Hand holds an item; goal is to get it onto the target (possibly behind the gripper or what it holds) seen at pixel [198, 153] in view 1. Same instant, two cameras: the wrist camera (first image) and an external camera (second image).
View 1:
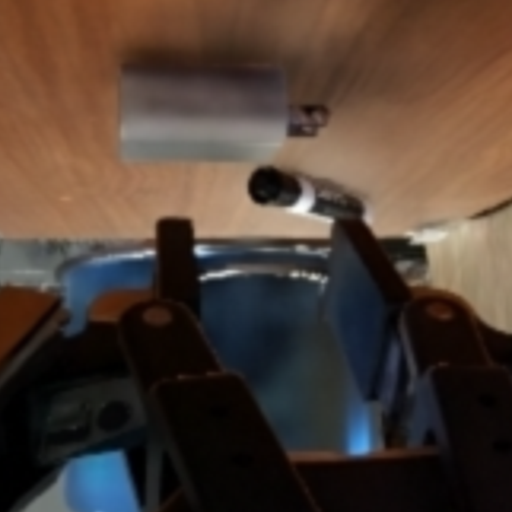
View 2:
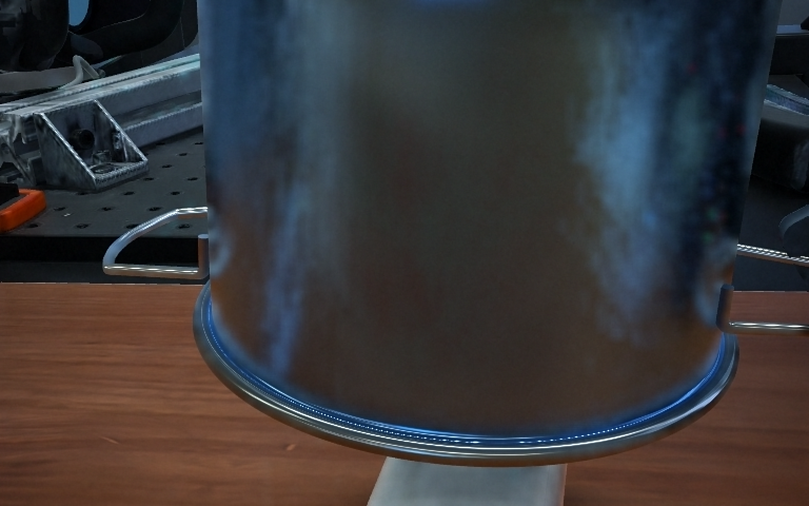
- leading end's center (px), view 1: [223, 271]
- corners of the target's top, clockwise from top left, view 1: [117, 140], [287, 142], [267, 164], [117, 163]
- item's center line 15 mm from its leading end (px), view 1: [224, 322]
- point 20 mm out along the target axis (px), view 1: [198, 220]
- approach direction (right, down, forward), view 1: [0.01, -0.98, 0.20]
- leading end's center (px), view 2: [461, 316]
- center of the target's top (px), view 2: [467, 453]
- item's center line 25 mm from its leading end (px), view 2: [469, 189]
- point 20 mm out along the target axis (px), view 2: [464, 368]
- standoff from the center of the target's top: 34.9 mm
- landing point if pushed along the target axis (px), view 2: [466, 473]
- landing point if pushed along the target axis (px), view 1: [221, 152]

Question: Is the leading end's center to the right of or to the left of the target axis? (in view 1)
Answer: right

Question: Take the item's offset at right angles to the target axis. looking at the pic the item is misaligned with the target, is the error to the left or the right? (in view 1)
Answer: to the right

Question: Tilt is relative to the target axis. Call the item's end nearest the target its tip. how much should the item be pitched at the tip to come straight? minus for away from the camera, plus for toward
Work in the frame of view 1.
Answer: +5°

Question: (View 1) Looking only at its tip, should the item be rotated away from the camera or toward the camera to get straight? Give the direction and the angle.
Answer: Toward the camera, 5°

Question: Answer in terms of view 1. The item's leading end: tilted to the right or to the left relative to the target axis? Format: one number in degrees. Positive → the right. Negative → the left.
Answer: -1

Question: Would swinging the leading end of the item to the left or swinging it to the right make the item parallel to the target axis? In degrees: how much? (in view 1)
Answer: 1 degree right

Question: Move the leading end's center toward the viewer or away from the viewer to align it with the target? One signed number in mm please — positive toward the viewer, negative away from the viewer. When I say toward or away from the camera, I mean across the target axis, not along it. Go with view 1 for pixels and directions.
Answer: 0.0

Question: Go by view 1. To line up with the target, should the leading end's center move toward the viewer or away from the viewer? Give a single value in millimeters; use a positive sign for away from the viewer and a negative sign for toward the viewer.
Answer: 0.0
